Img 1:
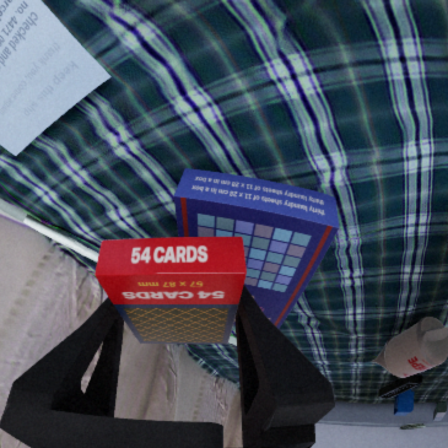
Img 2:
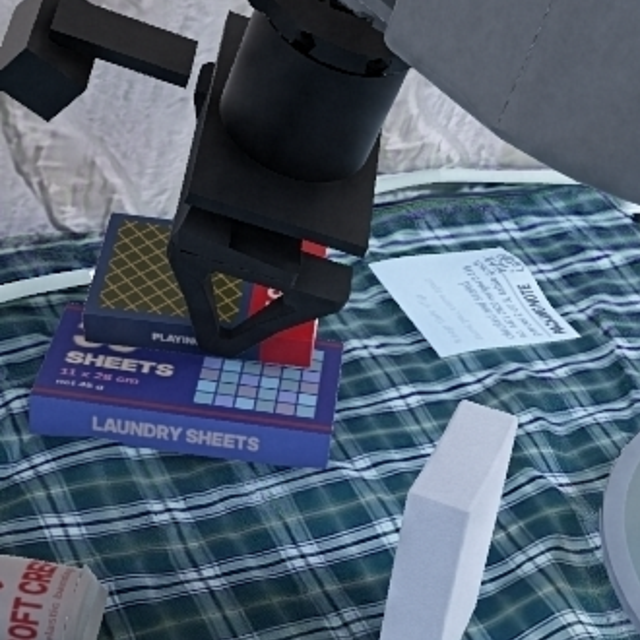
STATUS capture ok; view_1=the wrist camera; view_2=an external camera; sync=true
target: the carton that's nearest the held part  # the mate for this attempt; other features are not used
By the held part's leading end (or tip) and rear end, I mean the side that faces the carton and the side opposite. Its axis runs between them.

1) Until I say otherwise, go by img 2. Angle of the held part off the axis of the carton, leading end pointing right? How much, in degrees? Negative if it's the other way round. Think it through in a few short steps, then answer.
Leading end at (209, 304)
10 mm back along its center line: (209, 287)
If it were straight, that would be at (211, 284)
The difference has a component of 1.3 px left
At about 2.49 px/mm, that's 1.3 / 2.49 = 0.5 mm
Its rear end leans asin(0.5 / 10) = 3° that way, so its leading end points right
Answer: 3

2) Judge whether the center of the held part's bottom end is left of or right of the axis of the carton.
right

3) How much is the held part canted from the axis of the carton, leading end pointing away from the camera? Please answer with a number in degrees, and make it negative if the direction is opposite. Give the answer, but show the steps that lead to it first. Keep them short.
If it were straight, the held part would be seen about 56° from end-on
It's seen about 43° from end-on
Its rear end leans 56 - 43 = 13° toward the camera, so its leading end points away from the camera
Answer: 13

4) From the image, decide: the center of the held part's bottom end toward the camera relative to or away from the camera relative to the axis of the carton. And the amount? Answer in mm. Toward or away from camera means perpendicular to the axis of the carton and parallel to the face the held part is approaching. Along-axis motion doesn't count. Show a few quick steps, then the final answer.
Img 2: leading end at (209, 304), carton at (196, 366)
Img 1: leading end at (178, 288), carton at (241, 285)
Let g be the gap along the axis, d the offset away from img 2's camera, and s the offset to the right in img 2
s ≈ 3.4 mm
In img 2 it looks 26.4 mm out along the axis: 0.81 g + 0.59 d = 26.4
In img 1 it looks -32.3 mm across the axis (right is positive): -1.0 d - 0.08 s = -32.3
Solving: g = 9.3 mm, d = 32.0 mm
Answer: away, 32.0 mm

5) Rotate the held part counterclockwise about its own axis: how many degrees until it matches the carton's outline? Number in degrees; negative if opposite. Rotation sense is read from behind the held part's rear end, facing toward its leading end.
0

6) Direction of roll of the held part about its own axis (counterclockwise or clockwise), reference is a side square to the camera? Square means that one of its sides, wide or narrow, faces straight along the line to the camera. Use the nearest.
clockwise
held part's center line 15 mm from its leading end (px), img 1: (178, 313)
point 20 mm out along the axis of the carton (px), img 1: (234, 319)
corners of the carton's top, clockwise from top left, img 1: (172, 195), (341, 228), (275, 335), (185, 315)
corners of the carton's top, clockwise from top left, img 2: (66, 300), (345, 341), (332, 435), (27, 394)
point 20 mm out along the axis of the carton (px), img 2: (199, 325)
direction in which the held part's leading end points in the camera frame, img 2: [-0.20, 0.63, 0.75]
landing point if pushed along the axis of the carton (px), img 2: (208, 322)
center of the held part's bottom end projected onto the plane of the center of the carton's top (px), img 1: (183, 273)

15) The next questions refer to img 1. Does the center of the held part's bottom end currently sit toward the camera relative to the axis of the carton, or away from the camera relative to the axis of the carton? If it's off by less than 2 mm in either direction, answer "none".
away
